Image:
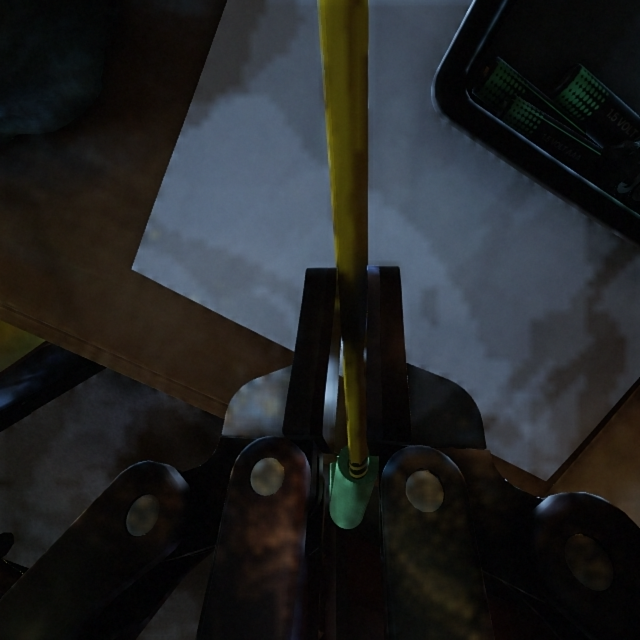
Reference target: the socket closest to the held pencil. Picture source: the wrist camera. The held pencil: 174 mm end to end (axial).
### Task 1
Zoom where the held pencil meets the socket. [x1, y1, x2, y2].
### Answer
[310, 410, 410, 510]
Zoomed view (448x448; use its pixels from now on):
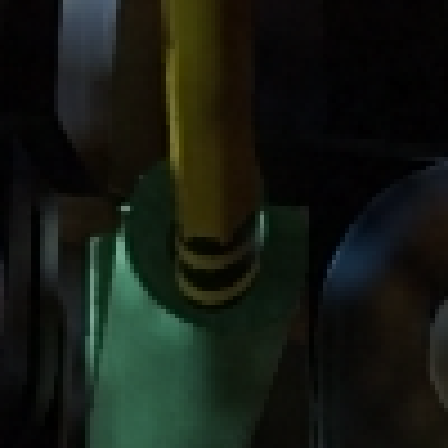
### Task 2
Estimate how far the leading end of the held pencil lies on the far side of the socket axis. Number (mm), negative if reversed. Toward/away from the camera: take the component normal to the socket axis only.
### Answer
-5.2
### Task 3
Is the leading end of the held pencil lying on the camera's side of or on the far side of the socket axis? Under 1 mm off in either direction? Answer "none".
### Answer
camera's side
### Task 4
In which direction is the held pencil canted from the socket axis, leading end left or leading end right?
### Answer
right
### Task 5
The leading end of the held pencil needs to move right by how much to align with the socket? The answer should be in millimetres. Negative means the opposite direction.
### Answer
-1.6
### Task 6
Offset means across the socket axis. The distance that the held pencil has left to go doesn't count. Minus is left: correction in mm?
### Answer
-1.6 mm
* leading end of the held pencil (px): x=222, y=280
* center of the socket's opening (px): x=216, y=235
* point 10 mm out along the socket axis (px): x=229, y=183
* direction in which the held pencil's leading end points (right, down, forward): [0.09, 0.78, 0.62]
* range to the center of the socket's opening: 15.5 cm
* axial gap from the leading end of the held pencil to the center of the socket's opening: 2.1 mm
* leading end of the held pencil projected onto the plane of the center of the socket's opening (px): x=219, y=290
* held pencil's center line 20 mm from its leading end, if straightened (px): x=251, y=172
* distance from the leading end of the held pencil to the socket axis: 5.4 mm
